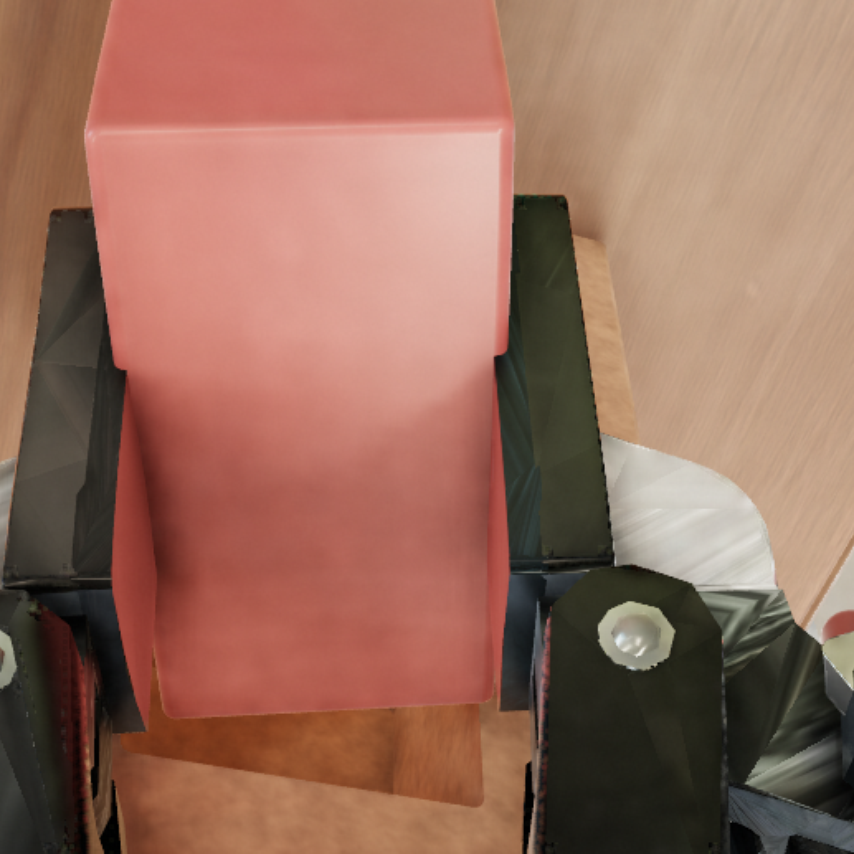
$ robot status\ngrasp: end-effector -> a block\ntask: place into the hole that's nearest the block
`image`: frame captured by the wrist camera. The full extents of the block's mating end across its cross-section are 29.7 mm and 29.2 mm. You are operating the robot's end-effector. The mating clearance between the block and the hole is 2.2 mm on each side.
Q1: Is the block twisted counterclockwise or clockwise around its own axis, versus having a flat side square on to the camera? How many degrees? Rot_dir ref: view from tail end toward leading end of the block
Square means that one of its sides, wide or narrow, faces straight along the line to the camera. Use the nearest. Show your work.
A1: Across its leading end, its midline runs from [173, 602] to [484, 588]
Square to the camera, that would run from [173, 605] to [483, 585]
So it's rolled about 2° clockwise
Answer: clockwise, 2 deg

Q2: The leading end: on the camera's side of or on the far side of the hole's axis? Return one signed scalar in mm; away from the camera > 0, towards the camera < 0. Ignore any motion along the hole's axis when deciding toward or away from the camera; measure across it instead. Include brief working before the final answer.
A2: Leading end at [330, 595], hole at [312, 636]
Gap along the axis ≈ 6.4 mm
Pushed straight in, it lands at [312, 639]
Its miss has a component of 2.9 px towards the camera
Scale that way ≈ 7.67 px/mm
Offset = 2.9 / 7.67 = 0.4 mm
Answer: -0.4

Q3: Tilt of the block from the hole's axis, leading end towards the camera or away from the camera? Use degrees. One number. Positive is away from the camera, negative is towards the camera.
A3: 4

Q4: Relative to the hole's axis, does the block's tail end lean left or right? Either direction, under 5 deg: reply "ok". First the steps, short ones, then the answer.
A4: Leading end at [330, 595]
50 mm back along its center line: [307, 137]
If it were straight, that would be at [505, 167]
The difference has a component of 193.5 px left
At about 12.96 px/mm, that's 193.5 / 12.96 = 14.9 mm
Its tail end leans asin(14.9 / 50) = 17° that way, so its leading end points right
Answer: left

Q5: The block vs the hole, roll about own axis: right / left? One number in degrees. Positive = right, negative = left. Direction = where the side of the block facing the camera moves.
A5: 1
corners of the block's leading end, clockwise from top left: [183, 495], [473, 483], [497, 708], [162, 725]
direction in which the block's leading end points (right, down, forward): [-0.03, 0.80, 0.60]
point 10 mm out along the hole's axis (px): [341, 566]
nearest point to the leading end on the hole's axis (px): [331, 592]
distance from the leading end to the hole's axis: 0.4 mm
